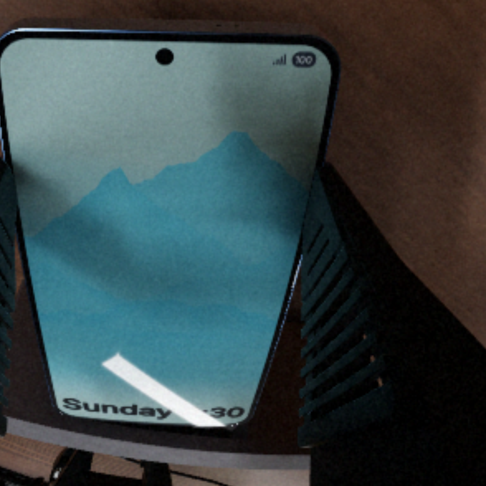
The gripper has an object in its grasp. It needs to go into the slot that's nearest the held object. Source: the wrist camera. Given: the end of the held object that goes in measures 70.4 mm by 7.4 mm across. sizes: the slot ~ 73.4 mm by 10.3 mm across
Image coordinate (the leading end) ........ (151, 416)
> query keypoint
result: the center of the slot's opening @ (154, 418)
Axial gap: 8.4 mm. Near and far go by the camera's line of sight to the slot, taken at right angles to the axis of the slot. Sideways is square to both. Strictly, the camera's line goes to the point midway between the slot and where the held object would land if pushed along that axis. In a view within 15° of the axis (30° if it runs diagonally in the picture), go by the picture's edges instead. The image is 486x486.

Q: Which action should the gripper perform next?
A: Tilt the object's back end 12° right and 5° towards the camera, pivoting on its leading end. Move the object 1 mm right and 3 mm away from the camera. Then guide it straight in.
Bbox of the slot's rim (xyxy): [55, 389, 248, 439]
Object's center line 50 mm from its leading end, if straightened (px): (181, 366)
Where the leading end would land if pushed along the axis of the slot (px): (148, 423)
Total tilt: 13°
